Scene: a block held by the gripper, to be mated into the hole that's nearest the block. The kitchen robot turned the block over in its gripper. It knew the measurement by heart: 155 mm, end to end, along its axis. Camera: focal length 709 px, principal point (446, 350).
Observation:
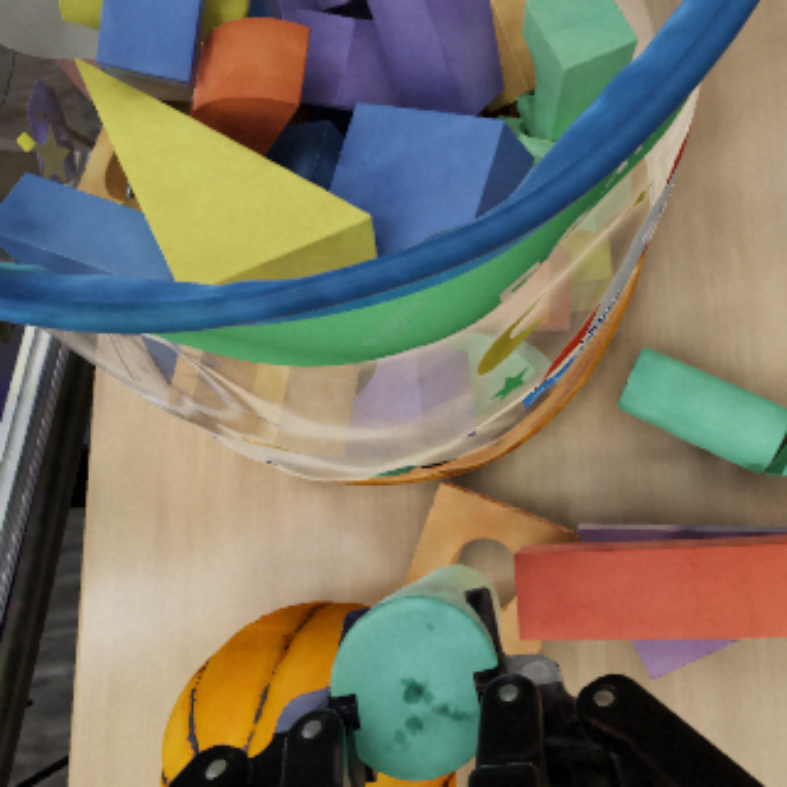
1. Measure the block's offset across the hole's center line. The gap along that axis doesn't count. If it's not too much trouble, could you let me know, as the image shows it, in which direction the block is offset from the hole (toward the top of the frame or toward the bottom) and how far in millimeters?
Toward the bottom of the frame, 5 mm
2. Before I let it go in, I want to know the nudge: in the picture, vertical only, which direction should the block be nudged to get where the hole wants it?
Up
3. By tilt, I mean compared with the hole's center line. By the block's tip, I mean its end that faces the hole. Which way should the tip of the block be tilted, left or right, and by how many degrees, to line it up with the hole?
Right, 7 degrees
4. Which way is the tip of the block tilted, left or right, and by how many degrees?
Left, 7 degrees
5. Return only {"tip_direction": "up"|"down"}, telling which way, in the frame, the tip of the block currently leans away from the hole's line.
{"tip_direction": "down"}
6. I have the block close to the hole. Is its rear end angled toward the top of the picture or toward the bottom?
Top
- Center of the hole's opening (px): (484, 577)
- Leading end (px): (456, 609)
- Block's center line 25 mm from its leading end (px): (452, 616)
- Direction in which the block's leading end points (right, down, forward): [0.08, 0.25, 0.96]
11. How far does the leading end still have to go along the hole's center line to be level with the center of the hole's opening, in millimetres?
Hard to tell from nearly end-on: about 29 to 68 mm. A side view would settle it.
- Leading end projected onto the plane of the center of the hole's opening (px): (479, 587)
